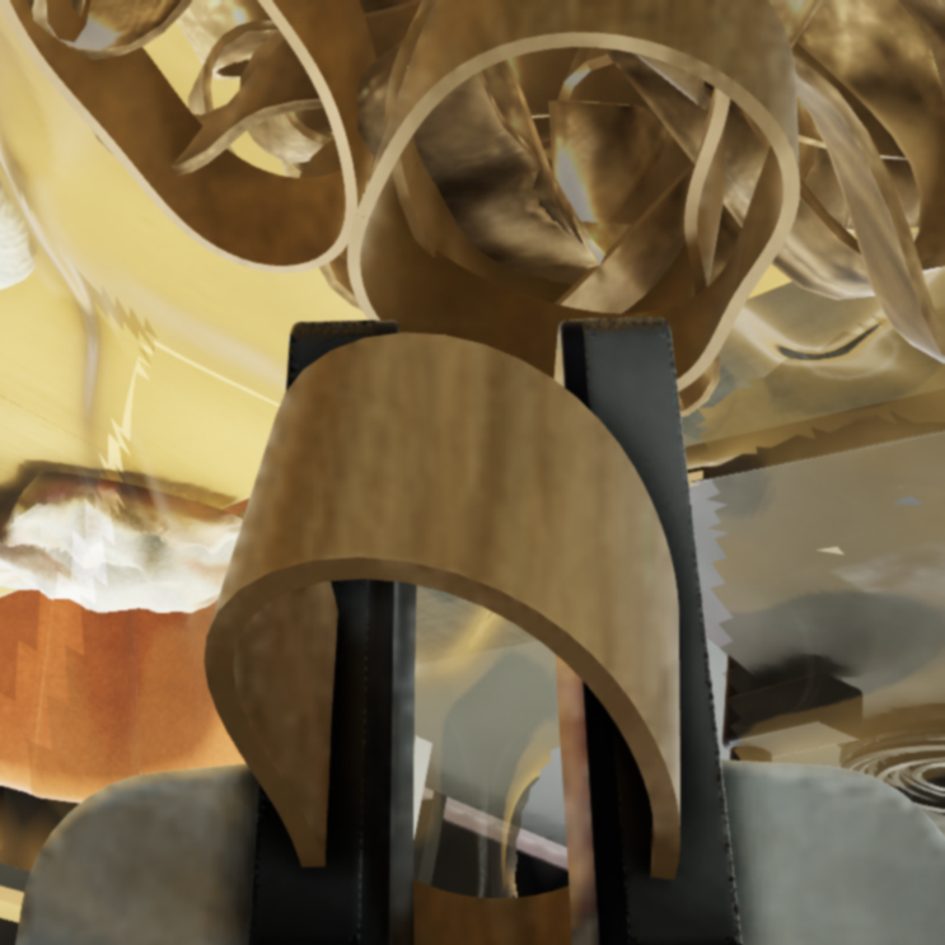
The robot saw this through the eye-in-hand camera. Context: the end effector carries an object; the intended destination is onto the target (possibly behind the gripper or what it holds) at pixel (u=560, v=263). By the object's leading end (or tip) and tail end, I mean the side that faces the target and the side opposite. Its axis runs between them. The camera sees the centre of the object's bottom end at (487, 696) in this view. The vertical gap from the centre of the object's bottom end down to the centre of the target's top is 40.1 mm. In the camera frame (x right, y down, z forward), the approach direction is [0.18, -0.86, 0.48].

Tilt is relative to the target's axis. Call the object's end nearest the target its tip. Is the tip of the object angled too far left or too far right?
Too far left

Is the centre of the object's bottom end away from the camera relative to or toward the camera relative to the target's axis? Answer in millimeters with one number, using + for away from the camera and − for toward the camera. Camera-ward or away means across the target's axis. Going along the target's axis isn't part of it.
-8.3

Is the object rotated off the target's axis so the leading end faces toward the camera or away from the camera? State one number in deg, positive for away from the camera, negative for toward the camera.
+16

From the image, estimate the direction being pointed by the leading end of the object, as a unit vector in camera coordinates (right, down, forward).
[0.05, -0.72, 0.70]
